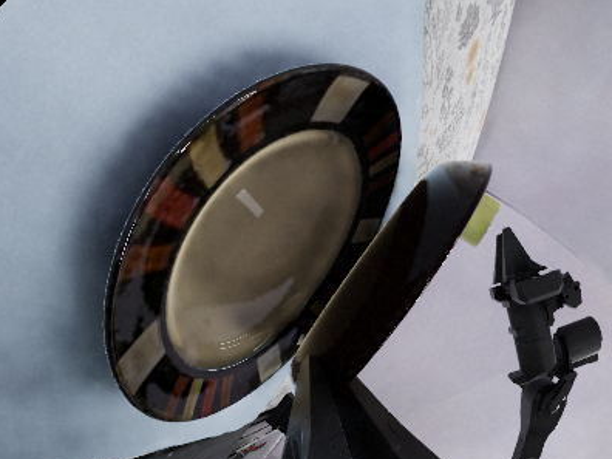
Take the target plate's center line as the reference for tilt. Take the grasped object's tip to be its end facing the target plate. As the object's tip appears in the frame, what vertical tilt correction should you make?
Tip tilted down
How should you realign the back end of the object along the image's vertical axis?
Tilt it up
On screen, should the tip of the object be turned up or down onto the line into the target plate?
down
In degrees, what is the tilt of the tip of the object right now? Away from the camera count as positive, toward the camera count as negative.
-11.8°
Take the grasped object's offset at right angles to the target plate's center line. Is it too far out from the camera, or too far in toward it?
Too far out from the camera, 30.4 mm.
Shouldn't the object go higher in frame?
No
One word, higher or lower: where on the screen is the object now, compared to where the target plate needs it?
higher
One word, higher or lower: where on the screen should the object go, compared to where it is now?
lower
